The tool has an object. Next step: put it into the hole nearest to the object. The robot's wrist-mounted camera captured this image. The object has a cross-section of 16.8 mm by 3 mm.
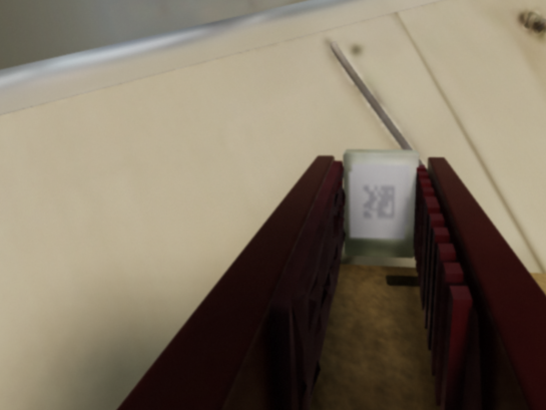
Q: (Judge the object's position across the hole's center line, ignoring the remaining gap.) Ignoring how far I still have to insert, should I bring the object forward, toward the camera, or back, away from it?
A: I should bring it back.

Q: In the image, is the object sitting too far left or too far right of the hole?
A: Left

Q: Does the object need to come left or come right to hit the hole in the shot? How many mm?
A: Right, 10.9 mm

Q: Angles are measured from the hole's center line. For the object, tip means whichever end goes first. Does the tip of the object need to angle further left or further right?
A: Further left

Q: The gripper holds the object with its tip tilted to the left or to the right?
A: The tip is tilted to the right.

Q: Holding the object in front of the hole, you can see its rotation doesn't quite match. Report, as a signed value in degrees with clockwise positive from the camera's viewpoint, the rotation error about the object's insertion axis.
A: +9.0 degrees
